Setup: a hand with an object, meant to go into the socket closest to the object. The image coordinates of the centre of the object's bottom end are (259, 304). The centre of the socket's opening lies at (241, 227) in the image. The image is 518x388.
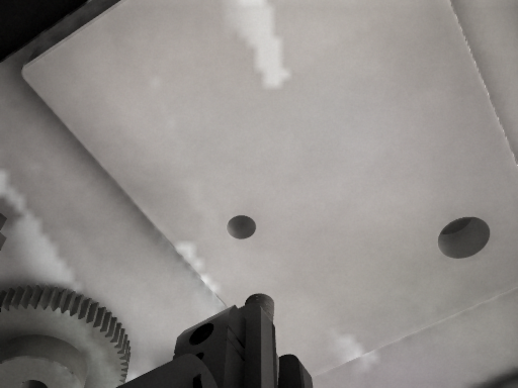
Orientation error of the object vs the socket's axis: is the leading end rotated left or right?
right

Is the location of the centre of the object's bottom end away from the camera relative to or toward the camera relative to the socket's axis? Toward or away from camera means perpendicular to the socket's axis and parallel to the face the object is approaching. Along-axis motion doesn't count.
away

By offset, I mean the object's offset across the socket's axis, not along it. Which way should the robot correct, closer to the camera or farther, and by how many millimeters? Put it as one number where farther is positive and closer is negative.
-5 mm

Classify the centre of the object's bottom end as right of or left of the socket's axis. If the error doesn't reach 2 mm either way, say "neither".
right
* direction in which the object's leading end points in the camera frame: [0.08, -0.50, 0.86]
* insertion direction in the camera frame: [-0.05, -0.54, 0.84]
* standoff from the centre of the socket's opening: 30 mm
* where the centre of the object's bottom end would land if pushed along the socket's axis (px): (254, 239)
